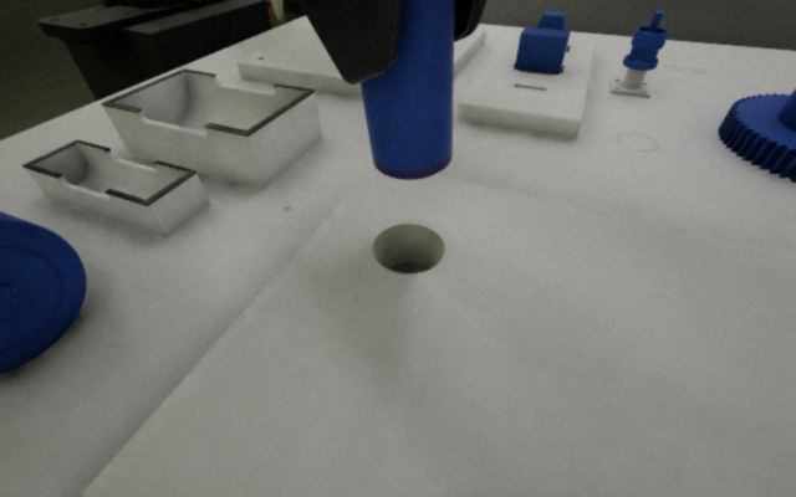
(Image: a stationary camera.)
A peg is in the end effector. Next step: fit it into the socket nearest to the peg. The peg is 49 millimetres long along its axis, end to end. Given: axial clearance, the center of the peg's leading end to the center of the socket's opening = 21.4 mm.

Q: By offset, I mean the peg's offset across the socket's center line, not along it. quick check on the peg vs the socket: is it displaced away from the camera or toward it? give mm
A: away from the camera, 3.7 mm

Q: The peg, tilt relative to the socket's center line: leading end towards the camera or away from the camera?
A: away

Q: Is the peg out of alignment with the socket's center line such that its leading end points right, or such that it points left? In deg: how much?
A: right, 4°

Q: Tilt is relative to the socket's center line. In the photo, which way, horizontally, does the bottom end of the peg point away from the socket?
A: Right

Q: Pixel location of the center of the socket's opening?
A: [408, 246]

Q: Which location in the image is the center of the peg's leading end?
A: [412, 157]

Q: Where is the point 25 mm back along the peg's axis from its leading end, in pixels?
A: [402, 20]

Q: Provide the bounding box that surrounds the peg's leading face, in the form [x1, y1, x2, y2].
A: [373, 136, 452, 181]

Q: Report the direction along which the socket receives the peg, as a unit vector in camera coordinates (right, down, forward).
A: [0.02, 0.73, 0.68]

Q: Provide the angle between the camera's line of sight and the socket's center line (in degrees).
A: 47°

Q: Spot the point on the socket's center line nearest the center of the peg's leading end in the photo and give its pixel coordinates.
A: [409, 167]

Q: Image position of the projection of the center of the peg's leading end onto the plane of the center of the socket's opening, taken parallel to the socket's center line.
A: [411, 236]

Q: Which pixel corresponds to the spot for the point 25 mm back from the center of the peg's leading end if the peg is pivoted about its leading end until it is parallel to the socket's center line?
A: [414, 17]
